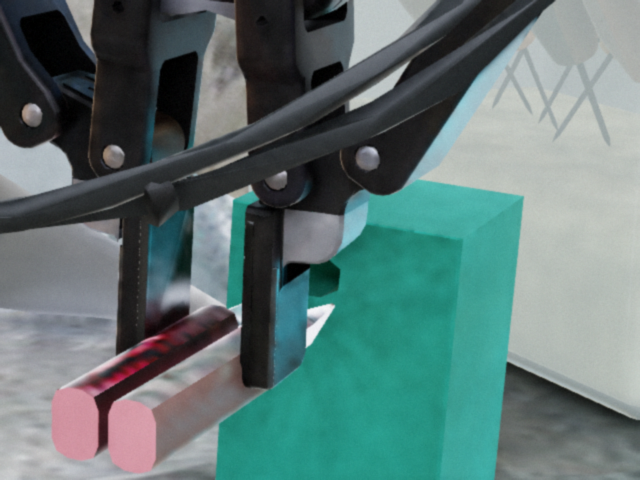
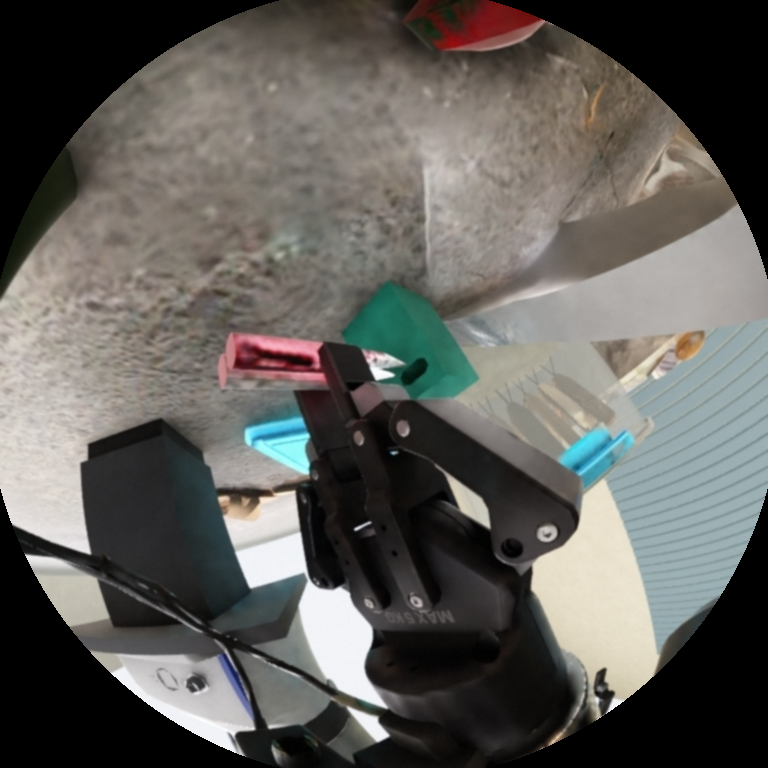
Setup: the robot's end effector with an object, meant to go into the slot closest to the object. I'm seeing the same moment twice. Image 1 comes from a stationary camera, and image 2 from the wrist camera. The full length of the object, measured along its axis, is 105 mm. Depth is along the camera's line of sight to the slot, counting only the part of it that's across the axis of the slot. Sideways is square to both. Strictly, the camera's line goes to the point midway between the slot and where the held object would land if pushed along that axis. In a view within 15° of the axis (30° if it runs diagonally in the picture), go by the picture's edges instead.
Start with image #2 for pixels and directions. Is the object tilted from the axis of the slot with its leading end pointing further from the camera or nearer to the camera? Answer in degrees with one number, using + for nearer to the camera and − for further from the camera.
0
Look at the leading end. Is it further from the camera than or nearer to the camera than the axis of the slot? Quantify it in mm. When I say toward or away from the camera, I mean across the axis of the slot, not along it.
further, 7.9 mm
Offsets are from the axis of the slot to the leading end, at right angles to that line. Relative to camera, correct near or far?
Near
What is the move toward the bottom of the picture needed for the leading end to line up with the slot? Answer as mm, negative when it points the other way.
+0.3
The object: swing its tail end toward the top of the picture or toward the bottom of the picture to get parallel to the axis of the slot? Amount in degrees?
up, 1°
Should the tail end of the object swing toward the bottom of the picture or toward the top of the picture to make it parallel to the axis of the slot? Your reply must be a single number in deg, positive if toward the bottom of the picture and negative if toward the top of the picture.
-1
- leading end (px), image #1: (311, 301)
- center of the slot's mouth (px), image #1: (296, 272)
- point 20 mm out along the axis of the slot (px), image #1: (262, 292)
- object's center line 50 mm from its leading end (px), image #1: (222, 356)
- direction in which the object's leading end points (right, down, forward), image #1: [0.37, -0.20, 0.91]
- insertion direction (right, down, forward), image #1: [0.37, -0.21, 0.90]
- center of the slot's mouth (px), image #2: (413, 371)
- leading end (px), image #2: (400, 370)
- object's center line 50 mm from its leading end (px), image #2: (337, 364)
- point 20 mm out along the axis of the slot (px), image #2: (393, 369)
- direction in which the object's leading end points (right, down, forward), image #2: [0.65, 0.01, 0.76]
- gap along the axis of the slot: 3.4 mm
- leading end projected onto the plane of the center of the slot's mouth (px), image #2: (403, 370)
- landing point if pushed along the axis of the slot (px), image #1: (317, 298)
